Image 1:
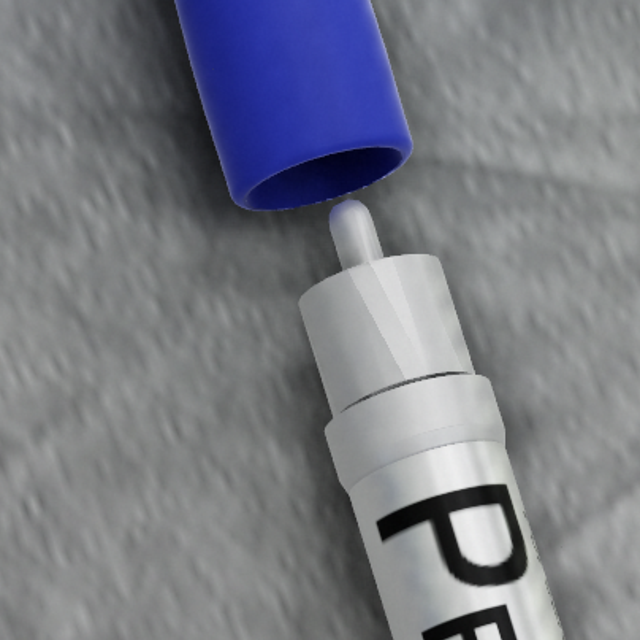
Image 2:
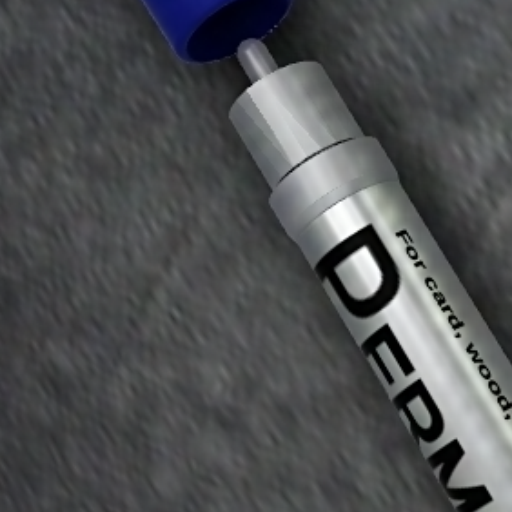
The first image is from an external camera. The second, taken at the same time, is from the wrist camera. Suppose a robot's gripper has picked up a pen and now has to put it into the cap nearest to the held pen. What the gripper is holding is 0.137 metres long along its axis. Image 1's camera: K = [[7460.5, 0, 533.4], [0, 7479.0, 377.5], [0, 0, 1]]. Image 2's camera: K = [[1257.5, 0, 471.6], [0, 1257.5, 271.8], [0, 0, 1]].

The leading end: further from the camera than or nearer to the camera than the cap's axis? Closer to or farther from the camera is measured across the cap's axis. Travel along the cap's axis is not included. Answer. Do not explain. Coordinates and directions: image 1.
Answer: Nearer
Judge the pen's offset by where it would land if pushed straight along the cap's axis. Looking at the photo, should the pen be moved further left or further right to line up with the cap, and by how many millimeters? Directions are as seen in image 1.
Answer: Further left, 1.1 mm
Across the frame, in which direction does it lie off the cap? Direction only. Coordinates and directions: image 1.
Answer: right
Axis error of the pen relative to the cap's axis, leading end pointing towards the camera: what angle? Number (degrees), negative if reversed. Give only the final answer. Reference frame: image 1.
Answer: -1
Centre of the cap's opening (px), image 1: [324, 178]
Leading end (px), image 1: [344, 201]
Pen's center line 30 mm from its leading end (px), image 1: [443, 520]
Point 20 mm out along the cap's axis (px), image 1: [388, 391]
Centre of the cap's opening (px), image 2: [237, 26]
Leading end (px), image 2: [245, 41]
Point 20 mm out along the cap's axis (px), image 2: [320, 159]
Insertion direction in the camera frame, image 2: [-0.53, -0.84, 0.14]
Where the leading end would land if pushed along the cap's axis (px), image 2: [233, 22]
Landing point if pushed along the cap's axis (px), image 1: [335, 171]
